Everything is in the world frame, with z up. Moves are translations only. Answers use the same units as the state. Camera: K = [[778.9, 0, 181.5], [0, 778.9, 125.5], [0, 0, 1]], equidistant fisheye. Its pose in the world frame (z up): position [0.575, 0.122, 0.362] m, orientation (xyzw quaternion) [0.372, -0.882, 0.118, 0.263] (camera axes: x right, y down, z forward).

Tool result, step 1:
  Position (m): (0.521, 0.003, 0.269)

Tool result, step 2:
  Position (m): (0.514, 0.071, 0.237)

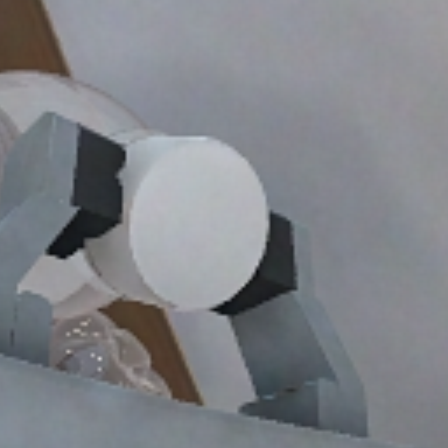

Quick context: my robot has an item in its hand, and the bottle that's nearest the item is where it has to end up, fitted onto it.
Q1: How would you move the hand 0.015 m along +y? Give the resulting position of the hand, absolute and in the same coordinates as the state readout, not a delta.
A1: (0.514, 0.086, 0.237)
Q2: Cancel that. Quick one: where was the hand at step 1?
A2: (0.521, 0.003, 0.269)
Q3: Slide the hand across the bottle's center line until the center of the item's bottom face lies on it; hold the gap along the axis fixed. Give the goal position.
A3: (0.515, 0.071, 0.237)
